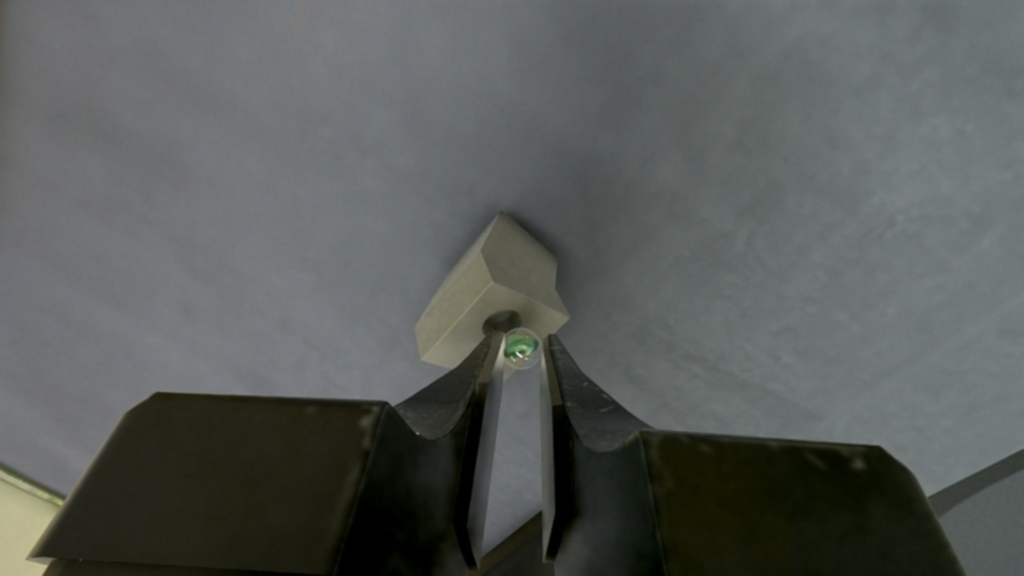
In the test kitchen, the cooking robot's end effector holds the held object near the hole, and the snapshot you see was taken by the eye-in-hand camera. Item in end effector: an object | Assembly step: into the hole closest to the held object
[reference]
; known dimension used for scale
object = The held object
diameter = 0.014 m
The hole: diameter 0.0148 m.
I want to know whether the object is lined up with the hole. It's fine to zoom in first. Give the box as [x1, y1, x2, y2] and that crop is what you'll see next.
[450, 270, 560, 380]
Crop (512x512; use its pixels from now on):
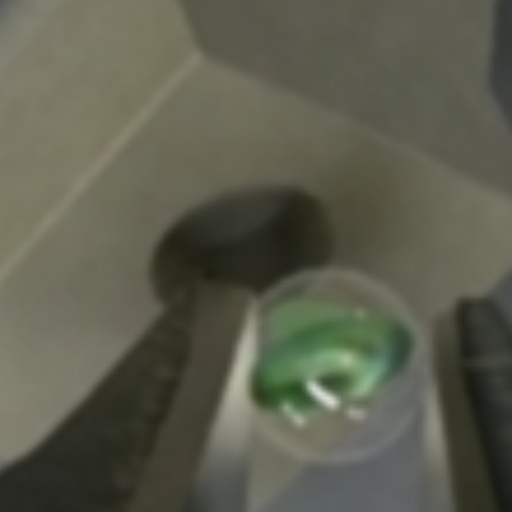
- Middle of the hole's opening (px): [243, 256]
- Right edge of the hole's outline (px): [334, 219]
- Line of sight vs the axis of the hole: 49.4°
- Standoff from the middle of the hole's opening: 4.5 mm
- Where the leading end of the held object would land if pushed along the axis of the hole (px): [285, 243]
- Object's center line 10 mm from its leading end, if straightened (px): [345, 387]
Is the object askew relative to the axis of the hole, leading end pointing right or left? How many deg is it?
2.9° right
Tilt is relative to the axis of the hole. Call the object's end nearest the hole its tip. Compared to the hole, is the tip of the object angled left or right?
Right.
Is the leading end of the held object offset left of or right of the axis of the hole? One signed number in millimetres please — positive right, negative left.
3.3
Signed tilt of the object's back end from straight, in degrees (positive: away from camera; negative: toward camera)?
+9.2°
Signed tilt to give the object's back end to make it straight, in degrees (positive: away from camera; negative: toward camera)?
-9.2°
